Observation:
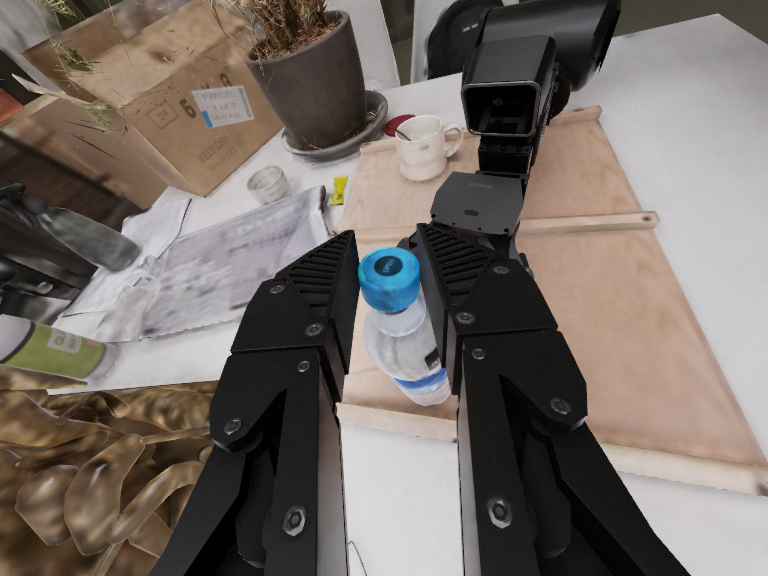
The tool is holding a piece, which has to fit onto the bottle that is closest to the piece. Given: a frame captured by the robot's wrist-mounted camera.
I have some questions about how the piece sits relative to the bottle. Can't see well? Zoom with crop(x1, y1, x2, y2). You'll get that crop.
crop(340, 240, 440, 340)
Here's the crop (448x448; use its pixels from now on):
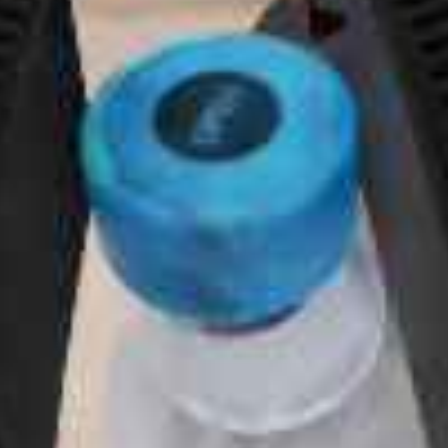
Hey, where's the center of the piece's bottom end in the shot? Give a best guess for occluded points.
(227, 217)
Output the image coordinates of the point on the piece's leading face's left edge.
(101, 253)
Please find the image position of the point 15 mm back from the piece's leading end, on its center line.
(218, 128)
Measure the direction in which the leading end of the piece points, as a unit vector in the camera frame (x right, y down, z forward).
[0.09, 0.65, 0.76]
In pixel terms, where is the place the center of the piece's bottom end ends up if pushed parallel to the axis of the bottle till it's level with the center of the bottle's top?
(241, 251)
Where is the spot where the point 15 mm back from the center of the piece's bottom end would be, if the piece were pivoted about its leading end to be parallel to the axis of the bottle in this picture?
(198, 146)
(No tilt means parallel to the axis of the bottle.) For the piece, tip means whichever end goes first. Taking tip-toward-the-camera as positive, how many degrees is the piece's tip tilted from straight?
6 degrees
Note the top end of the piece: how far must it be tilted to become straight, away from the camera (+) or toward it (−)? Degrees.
-6°
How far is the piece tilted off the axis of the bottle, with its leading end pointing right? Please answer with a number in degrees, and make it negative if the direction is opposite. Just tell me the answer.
-11
